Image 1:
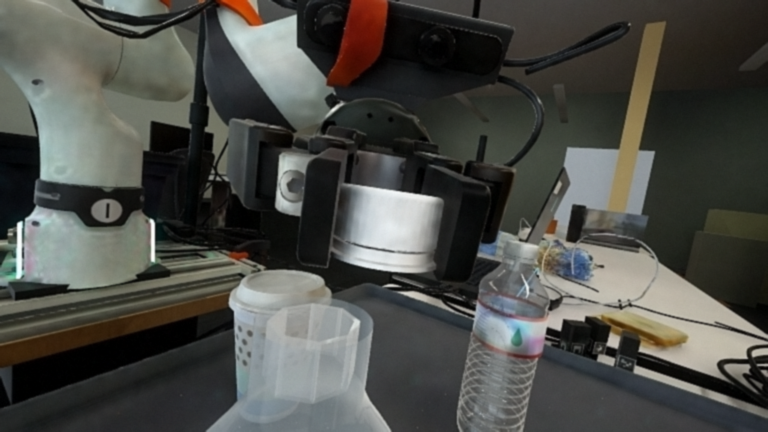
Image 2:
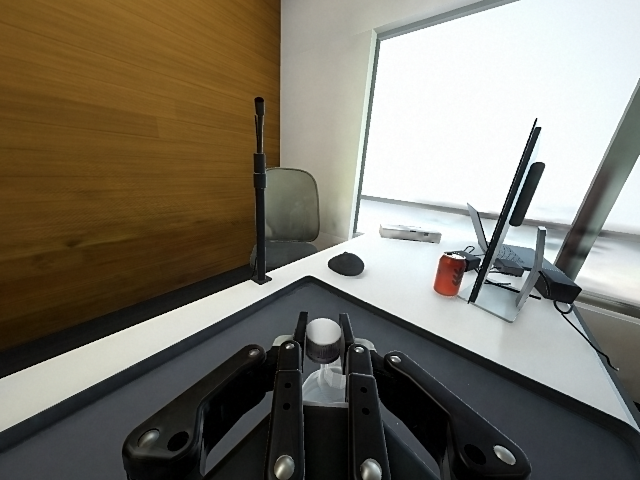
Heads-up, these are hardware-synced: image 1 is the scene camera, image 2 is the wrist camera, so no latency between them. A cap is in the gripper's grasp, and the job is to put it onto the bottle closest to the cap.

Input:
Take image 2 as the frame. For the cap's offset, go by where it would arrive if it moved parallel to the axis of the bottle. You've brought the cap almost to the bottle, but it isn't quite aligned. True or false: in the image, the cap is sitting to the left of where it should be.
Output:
True
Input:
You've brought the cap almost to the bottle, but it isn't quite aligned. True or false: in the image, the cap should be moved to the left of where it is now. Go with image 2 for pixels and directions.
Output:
False
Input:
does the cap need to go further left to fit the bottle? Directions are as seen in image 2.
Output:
no
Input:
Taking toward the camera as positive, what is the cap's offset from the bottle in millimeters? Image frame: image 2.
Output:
4.3 mm
